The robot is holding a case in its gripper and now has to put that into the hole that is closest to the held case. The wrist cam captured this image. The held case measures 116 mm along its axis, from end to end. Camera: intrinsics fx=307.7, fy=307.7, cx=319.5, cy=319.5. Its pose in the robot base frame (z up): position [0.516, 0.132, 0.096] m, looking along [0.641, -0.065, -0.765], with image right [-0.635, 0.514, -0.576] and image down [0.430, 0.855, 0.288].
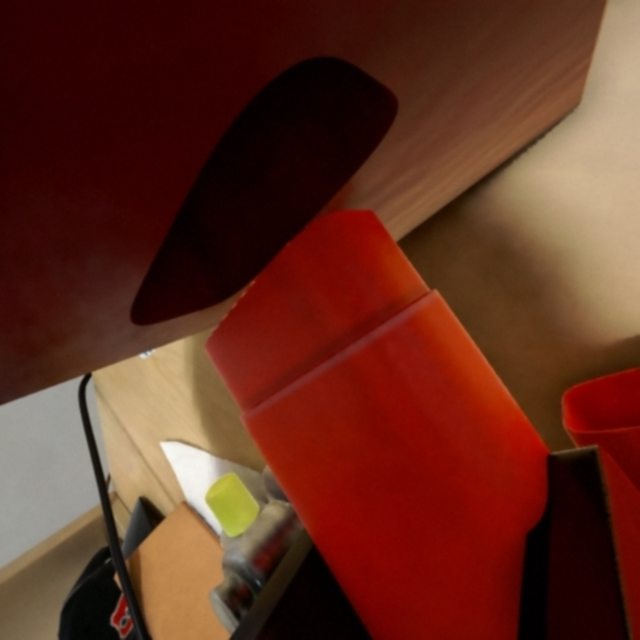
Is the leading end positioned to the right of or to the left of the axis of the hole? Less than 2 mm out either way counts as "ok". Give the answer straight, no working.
ok
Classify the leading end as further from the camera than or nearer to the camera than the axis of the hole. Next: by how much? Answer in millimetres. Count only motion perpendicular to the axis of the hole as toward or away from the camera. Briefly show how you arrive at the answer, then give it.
Leading end at (278, 290), hole at (243, 239)
Gap along the axis ≈ 4.0 mm
Pushed straight in, it lands at (267, 271)
Its miss has a component of 37.6 px further from the camera
Scale that way ≈ 2.27 px/mm
Offset = 37.6 / 2.27 = 16.6 mm
Answer: further, 16.6 mm
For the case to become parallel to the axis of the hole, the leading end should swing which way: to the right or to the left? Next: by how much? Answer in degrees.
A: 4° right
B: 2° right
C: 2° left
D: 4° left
B
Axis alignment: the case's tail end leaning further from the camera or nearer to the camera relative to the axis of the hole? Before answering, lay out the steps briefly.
If it were straight, the case would be seen about 78° from end-on
It's seen about 75° from end-on
Its tail end leans 78 - 75 = 3° nearer to the camera, so its leading end points further from the camera
Answer: nearer
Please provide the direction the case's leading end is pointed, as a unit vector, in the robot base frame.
[0.06, -1.00, -0.02]
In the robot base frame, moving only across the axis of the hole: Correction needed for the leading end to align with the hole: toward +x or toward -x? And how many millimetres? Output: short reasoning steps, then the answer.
Move to the right ≈ -0.5 mm, along [-0.72, 0.00, -0.70]
Move further from the camera ≈ -16.6 mm, along [0.70, 0.00, -0.72]
x: -0.5 × -0.72 + -16.6 × 0.7 = -11.3 mm
Answer: -x, 11.3 mm
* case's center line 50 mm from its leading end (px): (446, 552)
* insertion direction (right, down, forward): [-0.51, -0.86, 0.06]
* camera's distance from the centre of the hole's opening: 4.0 cm
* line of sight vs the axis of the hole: 67°
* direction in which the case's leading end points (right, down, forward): [-0.54, -0.83, 0.12]
